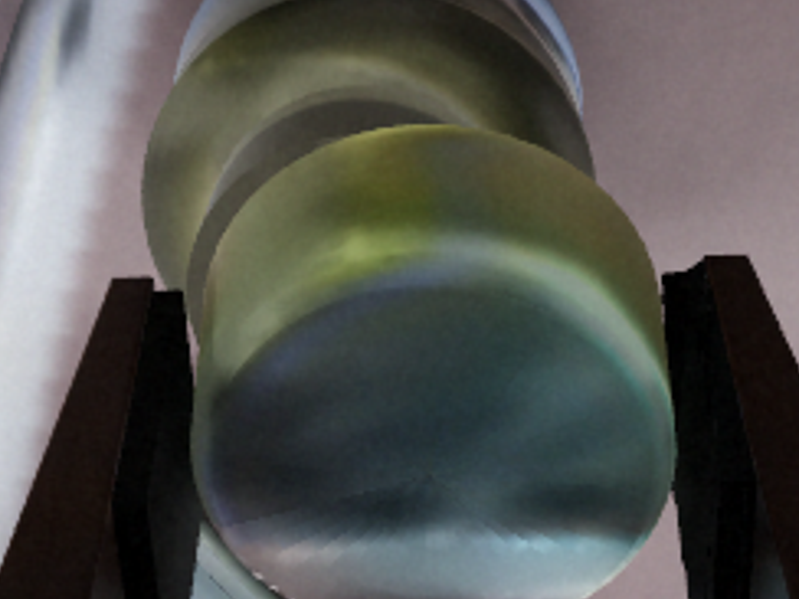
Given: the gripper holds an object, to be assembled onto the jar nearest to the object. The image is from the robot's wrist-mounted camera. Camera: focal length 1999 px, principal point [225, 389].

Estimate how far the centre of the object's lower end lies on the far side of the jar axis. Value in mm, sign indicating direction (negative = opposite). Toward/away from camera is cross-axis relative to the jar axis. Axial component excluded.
-3.3
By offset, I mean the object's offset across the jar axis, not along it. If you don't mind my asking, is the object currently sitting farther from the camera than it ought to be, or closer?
closer
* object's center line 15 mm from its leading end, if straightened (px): [430, 389]
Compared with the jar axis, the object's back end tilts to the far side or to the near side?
far side
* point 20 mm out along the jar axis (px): [353, 372]
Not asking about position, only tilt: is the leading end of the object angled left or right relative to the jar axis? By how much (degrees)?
1° left
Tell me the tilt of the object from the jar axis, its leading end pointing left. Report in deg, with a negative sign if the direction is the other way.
1
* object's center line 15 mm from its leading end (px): [432, 421]
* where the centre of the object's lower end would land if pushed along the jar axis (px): [429, 273]
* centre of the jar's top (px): [359, 299]
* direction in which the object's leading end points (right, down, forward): [0.07, -0.62, 0.78]
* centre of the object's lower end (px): [430, 329]
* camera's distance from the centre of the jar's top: 22.2 cm
